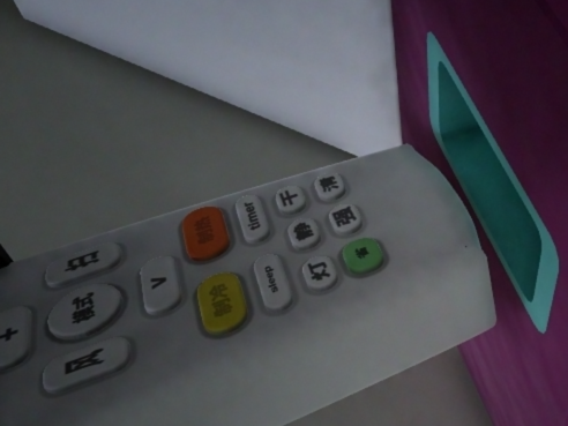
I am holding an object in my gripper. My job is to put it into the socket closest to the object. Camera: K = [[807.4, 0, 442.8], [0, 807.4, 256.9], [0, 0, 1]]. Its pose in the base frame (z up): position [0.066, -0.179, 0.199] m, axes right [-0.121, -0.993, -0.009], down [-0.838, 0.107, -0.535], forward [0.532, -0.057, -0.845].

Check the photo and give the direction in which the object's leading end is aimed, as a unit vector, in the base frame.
[0.26, -0.96, 0.03]
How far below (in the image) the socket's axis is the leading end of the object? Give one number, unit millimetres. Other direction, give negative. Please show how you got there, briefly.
Leading end at (463, 226), socket at (484, 180)
Gap along the axis ≈ 3.7 mm
Pushed straight in, it lands at (481, 219)
Its miss has a component of 36.5 px down in the image
Scale that way ≈ 5.56 px/mm
Offset = 36.5 / 5.56 = 6.6 mm
So: 6.6
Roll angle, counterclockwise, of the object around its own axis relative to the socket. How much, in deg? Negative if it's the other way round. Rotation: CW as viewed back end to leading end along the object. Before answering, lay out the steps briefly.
Across its leading end, its midline runs from (455, 184) to (469, 264)
Matched to the socket, that would run from (462, 195) to (463, 253)
So it's rolled about 18° counterclockwise
So: 18
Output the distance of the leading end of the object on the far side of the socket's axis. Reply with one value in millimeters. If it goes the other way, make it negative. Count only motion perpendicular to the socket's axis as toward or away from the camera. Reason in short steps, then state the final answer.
Leading end at (463, 226), socket at (484, 180)
Gap along the axis ≈ 3.7 mm
Pushed straight in, it lands at (481, 219)
Its miss has a component of 15.1 px farther from the camera
Scale that way ≈ 1.46 px/mm
Offset = 15.1 / 1.46 = 10.3 mm
So: 10.3
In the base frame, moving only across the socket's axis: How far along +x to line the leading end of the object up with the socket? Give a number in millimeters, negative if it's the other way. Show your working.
Move down in the image ≈ -6.6 mm, along [-0.80, -0.22, -0.55]
Move farther from the camera ≈ -10.3 mm, along [0.53, 0.15, -0.83]
x: -6.6 × -0.8 + -10.3 × 0.53 = -0.2 mm
So: -0.2
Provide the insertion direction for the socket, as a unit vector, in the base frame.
[0.27, -0.96, 0.00]
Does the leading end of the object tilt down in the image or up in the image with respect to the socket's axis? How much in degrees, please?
1° up
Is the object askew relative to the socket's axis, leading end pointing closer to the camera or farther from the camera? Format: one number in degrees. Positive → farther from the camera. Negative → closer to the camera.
-1
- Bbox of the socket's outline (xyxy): [437, 53, 543, 309]
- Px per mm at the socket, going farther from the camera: 1.6
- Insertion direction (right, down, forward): [0.93, -0.33, 0.20]
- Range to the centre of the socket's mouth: 14.1 cm
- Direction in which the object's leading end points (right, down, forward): [0.92, -0.34, 0.17]
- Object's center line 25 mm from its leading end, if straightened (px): (334, 270)
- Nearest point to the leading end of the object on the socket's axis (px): (464, 186)
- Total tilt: 2°
